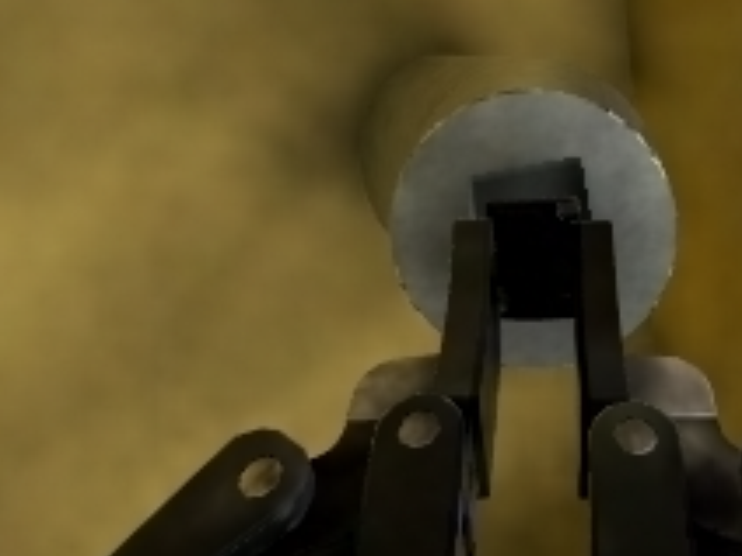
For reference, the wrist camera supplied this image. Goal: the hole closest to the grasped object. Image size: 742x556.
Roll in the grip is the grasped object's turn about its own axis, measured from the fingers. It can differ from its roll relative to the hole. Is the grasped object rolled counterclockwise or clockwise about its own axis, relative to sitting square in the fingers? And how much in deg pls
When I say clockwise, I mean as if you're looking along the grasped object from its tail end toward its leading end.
clockwise, 1°

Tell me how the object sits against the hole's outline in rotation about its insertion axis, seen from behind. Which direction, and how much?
Clockwise, 9 degrees

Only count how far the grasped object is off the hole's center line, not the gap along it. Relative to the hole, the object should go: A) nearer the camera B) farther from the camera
A

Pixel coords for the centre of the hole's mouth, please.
(532, 232)

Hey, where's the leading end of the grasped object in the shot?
(531, 250)

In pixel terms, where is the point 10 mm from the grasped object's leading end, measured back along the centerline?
(531, 277)

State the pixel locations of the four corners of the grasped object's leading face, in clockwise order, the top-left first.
(483, 197), (578, 196), (579, 303), (485, 304)

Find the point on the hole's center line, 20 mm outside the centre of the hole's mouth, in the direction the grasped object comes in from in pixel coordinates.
(530, 278)

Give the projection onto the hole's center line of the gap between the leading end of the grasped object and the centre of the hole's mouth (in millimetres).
4 mm

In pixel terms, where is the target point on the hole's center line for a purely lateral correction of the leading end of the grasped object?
(532, 240)

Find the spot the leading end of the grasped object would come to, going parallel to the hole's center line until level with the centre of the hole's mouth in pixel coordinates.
(532, 241)
